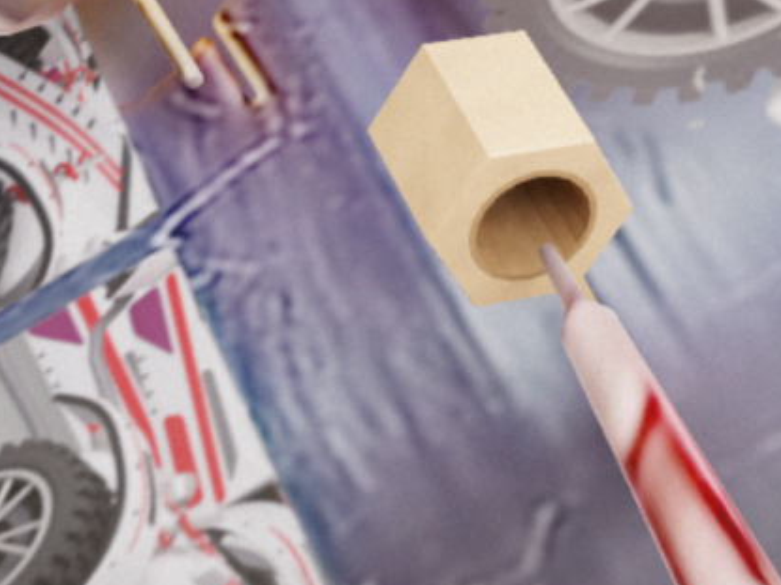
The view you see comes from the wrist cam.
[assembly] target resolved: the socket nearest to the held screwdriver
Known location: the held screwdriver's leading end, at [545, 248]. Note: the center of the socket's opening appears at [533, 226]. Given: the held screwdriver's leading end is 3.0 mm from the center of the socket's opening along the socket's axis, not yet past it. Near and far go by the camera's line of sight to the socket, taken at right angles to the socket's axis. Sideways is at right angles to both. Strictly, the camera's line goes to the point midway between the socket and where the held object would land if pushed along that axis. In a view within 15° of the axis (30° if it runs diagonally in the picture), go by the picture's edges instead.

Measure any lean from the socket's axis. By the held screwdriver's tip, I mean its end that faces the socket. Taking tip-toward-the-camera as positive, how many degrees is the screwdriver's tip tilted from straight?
-5 degrees

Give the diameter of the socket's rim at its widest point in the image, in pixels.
123 px

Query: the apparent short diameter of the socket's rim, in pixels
88 px

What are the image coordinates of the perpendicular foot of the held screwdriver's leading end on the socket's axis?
[546, 248]

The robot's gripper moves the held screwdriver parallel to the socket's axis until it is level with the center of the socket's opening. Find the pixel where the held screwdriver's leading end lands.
[532, 226]

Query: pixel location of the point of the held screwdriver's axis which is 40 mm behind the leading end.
[719, 568]

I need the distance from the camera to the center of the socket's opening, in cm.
18.8 cm

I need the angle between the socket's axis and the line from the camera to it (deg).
45 degrees

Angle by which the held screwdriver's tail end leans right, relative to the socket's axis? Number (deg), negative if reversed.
-1

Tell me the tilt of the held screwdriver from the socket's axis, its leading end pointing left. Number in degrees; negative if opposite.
-1

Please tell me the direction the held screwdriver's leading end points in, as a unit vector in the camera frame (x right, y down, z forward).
[-0.33, -0.67, 0.66]

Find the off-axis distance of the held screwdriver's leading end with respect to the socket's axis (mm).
0.1 mm
